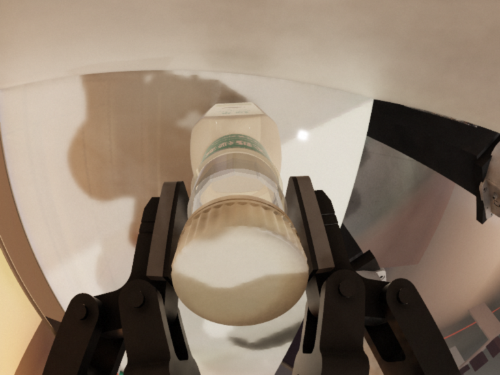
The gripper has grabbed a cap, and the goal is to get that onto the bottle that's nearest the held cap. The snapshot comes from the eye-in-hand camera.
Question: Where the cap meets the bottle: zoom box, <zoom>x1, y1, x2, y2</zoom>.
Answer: <zoom>140, 120, 360, 340</zoom>
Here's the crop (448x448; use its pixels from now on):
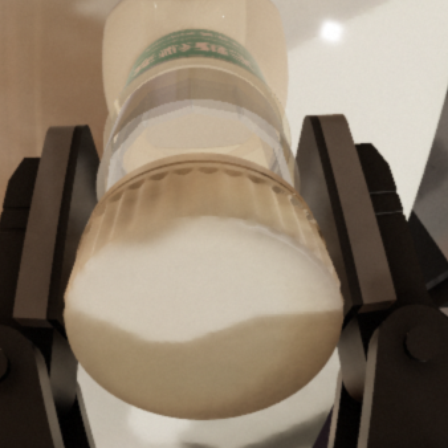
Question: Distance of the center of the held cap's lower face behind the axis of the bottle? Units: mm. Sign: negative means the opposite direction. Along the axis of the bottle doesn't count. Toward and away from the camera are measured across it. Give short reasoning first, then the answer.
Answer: Leading end at x=202, y=263, bottle at x=199, y=194
Gap along the axis ≈ 13.4 mm
Pushed straight on, it lands at x=200, y=220
Its miss has a component of 25.8 px away from the viewer
Scale that way ≈ 4.4 px/mm
Offset = 25.8 / 4.4 = 5.9 mm
=> 5.9
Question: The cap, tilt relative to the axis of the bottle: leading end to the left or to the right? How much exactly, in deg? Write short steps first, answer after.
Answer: Leading end at x=202, y=263
10 mm back along its center line: x=203, y=299
If it were straight, that would be at x=204, y=304
The difference has a component of 0.4 px to the left
At about 6.51 px/mm, that's 0.4 / 6.51 = 0.1 mm
Its rear end leans asin(0.1 / 10) = 1° that way, so its leading end points to the right
=> 1° right
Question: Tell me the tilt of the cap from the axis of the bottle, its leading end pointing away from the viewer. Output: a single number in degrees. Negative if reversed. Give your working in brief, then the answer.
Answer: If it were straight, the cap would be seen about 39° from end-on
It's seen about 34° from end-on
Its rear end leans 39 - 34 = 5° toward the viewer, so its leading end points away from the viewer
=> 5
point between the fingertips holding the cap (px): x=198, y=171
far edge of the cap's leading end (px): x=206, y=349
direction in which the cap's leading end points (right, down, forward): [-0.06, -0.33, 0.94]
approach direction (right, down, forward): [-0.06, -0.41, 0.91]
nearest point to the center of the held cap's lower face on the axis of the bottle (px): x=200, y=236
